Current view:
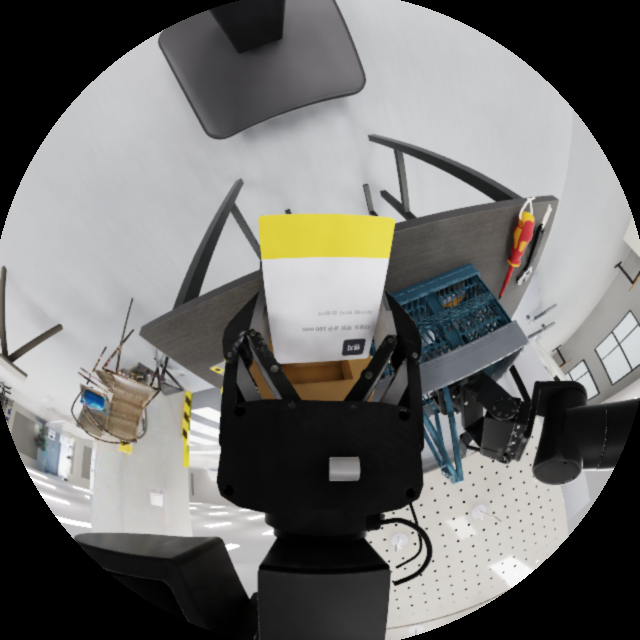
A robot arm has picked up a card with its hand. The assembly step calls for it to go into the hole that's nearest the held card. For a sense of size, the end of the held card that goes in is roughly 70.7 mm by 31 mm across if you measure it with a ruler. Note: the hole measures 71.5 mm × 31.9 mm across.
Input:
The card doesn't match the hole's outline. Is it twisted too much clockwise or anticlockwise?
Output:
clockwise
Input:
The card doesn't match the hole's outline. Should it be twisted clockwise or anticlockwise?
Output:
anticlockwise
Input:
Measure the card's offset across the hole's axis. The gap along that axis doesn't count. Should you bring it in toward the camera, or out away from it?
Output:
Out away from it
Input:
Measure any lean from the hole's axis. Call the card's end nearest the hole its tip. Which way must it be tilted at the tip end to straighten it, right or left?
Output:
left
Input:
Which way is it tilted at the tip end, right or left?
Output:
right
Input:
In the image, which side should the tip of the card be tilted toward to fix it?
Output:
Left
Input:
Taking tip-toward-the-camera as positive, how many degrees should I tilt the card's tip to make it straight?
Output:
-10 degrees
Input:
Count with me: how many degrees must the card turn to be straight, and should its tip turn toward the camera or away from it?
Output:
10 degrees, away from the camera.
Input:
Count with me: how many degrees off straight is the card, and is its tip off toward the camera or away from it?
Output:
10 degrees, toward the camera.
